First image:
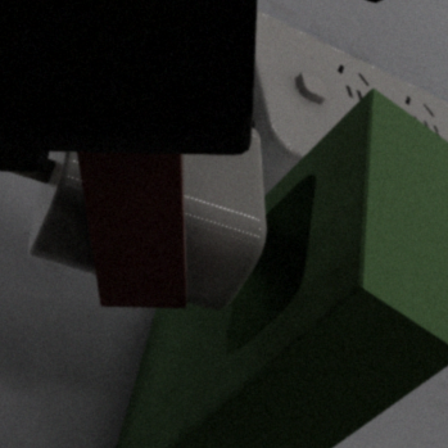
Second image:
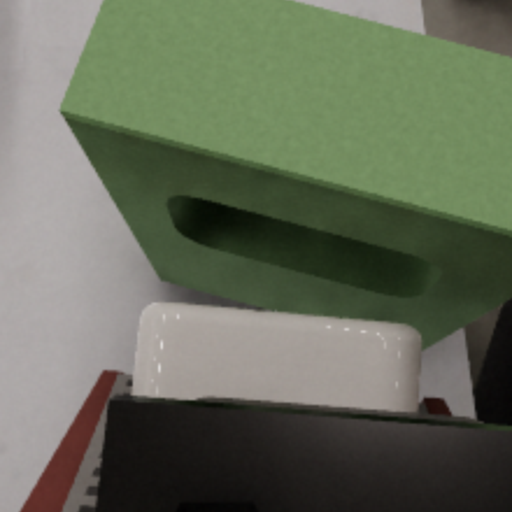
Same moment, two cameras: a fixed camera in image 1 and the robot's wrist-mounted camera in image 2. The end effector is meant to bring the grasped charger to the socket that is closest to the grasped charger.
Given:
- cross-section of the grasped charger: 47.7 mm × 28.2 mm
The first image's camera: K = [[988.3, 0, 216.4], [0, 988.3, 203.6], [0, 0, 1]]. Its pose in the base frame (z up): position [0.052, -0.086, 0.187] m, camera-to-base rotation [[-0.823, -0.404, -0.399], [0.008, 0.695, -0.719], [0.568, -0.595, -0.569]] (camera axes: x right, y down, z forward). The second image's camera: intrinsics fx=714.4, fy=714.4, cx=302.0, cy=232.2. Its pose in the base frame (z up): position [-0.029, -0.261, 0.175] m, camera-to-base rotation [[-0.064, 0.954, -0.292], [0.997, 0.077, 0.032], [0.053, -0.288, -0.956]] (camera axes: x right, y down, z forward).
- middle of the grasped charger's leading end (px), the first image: (243, 218)
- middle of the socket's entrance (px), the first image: (271, 260)
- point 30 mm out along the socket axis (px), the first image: (174, 197)
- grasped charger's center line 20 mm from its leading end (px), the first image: (167, 194)
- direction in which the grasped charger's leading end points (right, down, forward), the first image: [0.92, 0.30, 0.27]
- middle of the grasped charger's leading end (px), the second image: (284, 312)
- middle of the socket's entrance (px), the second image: (300, 251)
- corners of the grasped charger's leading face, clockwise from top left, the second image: (134, 299), (168, 301), (405, 323), (428, 326)
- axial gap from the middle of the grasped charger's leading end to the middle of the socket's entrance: 13 mm
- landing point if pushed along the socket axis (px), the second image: (303, 242)
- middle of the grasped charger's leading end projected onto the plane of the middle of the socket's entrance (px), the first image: (286, 246)
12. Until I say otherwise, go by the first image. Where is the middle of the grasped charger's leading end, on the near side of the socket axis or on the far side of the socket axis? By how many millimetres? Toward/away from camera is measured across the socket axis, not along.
near side, 4 mm
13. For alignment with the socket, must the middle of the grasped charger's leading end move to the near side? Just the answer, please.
no
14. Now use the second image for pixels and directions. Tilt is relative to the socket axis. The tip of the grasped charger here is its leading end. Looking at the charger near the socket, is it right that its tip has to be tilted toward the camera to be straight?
No
